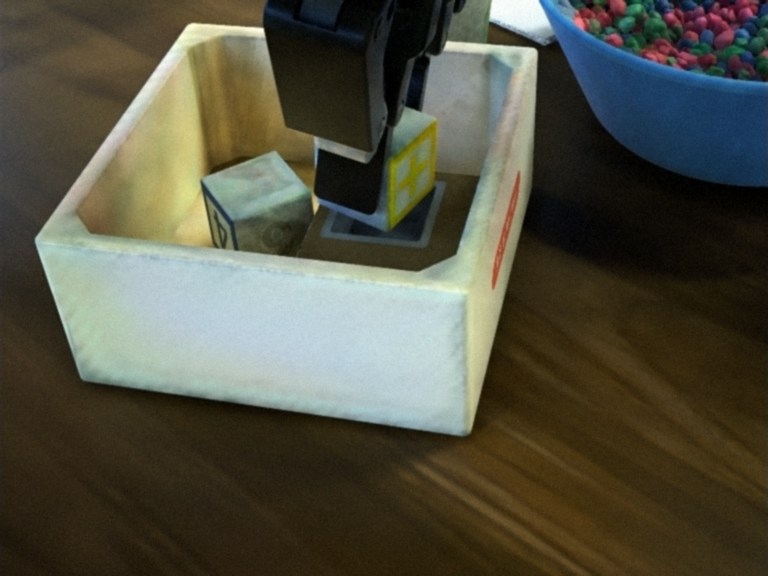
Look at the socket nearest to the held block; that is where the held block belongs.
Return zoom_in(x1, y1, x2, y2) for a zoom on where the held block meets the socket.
zoom_in(270, 80, 460, 270)
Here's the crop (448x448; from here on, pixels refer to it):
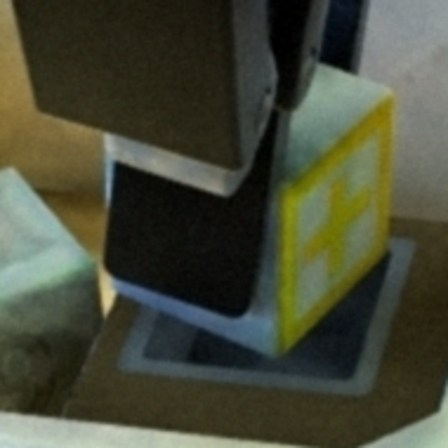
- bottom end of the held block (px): [249, 273]
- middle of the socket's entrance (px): [269, 303]
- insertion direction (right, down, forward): [0.06, 0.74, 0.67]
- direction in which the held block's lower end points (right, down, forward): [0.01, 0.74, 0.67]
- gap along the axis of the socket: 2.3 mm
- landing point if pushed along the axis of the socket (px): [250, 285]

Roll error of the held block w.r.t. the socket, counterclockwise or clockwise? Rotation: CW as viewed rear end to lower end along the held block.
clockwise

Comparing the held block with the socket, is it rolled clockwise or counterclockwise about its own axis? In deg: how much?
clockwise, 21 deg

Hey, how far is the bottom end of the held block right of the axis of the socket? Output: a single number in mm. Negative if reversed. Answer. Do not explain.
-2.5

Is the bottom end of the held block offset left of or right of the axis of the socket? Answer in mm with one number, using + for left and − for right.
2.5

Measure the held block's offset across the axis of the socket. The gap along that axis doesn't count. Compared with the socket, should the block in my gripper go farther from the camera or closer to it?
It should go closer to the camera.

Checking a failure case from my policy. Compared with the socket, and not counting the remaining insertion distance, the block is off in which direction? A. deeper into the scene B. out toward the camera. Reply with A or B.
A

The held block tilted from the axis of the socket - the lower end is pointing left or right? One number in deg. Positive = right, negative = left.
-2

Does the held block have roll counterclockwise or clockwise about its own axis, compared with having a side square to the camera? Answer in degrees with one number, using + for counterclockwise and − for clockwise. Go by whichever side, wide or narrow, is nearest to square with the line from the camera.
-35
